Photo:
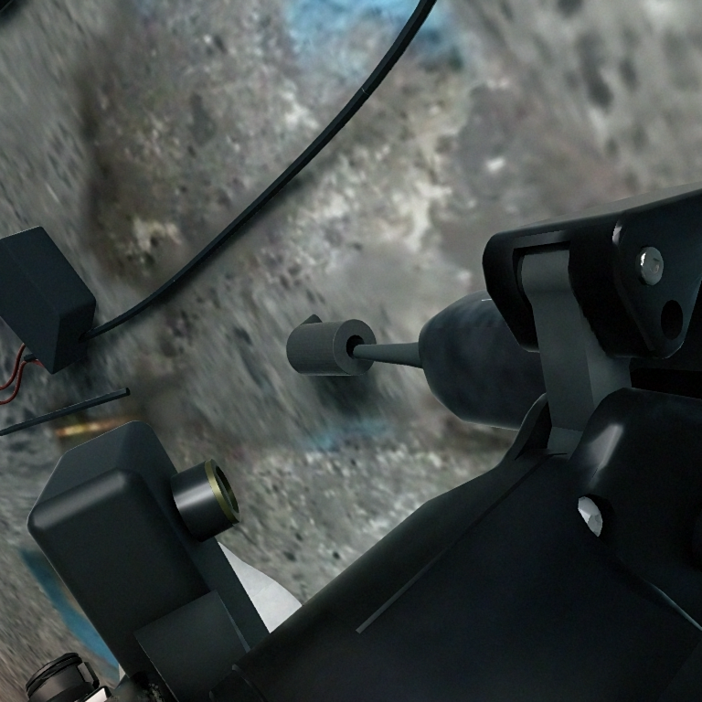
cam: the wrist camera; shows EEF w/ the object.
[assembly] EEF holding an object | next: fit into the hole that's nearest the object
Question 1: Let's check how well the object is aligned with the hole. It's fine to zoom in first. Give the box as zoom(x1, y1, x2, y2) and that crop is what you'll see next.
zoom(320, 320, 420, 420)
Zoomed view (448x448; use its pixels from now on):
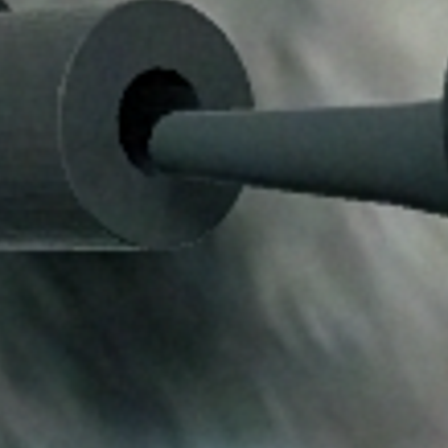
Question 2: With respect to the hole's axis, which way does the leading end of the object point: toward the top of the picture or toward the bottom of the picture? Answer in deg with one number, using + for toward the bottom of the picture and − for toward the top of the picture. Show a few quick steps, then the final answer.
Leading end at [175, 145]
30 mm back along its center line: [336, 152]
If it were straight, that would be at [352, 139]
The difference has a component of 12.5 px toward the bottom of the picture
At about 9.3 px/mm, that's 12.5 / 9.3 = 1.3 mm
Its back end leans asin(1.3 / 30) = 2° that way, so its leading end points toward the top of the picture
Answer: -2
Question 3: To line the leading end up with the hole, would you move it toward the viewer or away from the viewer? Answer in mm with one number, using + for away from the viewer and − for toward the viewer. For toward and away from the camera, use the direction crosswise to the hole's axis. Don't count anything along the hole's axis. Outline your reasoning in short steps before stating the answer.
Leading end at [175, 145], hole at [161, 123]
Gap along the axis ≈ 6.6 mm
Pushed straight in, it lands at [140, 146]
Its miss has a component of 21.7 px toward the viewer
Scale that way ≈ 6.55 px/mm
Offset = 21.7 / 6.55 = 3.3 mm
Answer: 3.3
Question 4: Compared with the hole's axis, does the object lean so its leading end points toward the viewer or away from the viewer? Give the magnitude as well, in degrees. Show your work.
Leading end at [175, 145]
30 mm back along its center line: [336, 152]
If it were straight, that would be at [352, 139]
The difference has a component of 15.9 px toward the viewer
At about 6.82 px/mm, that's 15.9 / 6.82 = 2.3 mm
Its back end leans asin(2.3 / 30) = 4° that way, so its leading end points away from the viewer
Answer: away, 4°
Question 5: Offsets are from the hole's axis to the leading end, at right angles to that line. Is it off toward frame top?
No
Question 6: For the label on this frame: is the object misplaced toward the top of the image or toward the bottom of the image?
Bottom
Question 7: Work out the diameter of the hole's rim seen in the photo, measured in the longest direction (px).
112 px
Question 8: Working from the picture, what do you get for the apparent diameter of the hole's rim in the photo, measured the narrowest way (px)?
86 px
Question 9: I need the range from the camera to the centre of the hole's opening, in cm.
32.0 cm
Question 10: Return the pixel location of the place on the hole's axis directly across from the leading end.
[196, 121]
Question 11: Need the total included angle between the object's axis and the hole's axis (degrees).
5°
